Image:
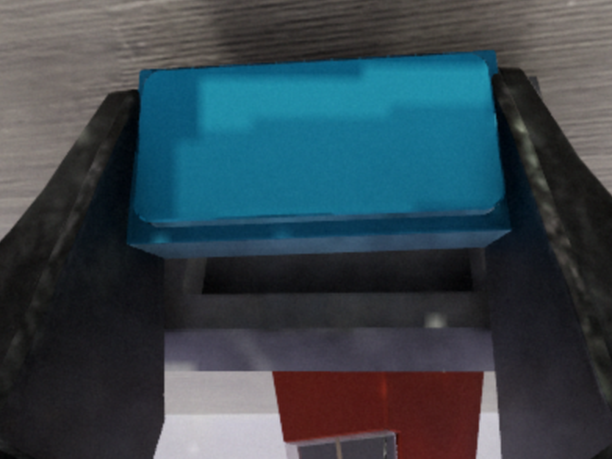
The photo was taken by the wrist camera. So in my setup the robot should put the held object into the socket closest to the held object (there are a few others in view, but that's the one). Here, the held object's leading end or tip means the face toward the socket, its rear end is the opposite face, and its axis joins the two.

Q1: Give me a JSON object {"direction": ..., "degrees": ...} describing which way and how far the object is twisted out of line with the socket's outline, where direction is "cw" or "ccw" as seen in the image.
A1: {"direction": "ccw", "degrees": 2}
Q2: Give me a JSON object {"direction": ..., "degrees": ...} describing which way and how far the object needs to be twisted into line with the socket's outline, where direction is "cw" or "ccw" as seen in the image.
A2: {"direction": "cw", "degrees": 2}
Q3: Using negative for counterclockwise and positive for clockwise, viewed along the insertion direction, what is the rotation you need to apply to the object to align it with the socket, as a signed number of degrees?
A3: +2°
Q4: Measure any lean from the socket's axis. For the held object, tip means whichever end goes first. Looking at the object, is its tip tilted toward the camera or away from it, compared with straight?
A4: away
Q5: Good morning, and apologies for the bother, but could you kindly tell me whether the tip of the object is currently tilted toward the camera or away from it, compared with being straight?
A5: Away
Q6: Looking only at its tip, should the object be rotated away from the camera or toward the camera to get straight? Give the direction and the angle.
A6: Toward the camera, 17°
